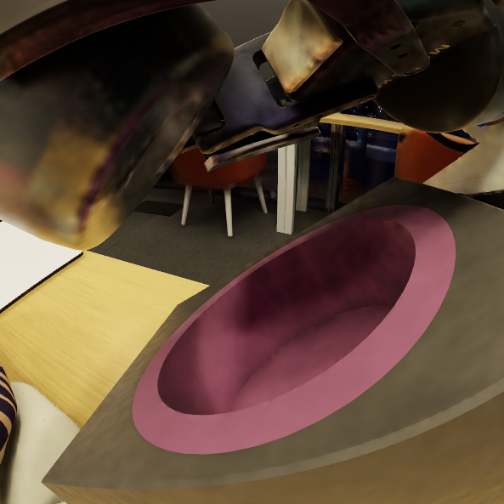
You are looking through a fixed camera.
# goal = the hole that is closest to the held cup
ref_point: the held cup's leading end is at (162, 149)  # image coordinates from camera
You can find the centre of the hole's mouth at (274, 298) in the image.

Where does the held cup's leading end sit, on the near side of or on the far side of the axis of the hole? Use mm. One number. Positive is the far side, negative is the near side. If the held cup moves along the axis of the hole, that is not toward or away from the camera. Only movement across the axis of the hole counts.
-4
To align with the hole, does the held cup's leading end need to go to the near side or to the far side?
Far side
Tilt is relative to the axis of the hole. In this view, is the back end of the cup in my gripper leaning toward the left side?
Yes
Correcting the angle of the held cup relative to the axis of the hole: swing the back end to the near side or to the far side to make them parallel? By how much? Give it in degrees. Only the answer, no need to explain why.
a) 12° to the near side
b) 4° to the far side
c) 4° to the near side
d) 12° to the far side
b
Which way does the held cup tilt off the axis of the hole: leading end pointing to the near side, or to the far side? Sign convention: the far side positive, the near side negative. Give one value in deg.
4
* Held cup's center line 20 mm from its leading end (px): (93, 106)
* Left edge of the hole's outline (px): (159, 371)
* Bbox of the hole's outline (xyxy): [157, 220, 415, 414]
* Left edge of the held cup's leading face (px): (94, 251)
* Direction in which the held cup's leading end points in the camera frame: [0.81, 0.56, 0.18]
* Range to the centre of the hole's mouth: 7.5 cm
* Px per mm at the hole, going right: 4.1
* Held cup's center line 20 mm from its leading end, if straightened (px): (114, 88)
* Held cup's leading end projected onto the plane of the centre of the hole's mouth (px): (273, 306)
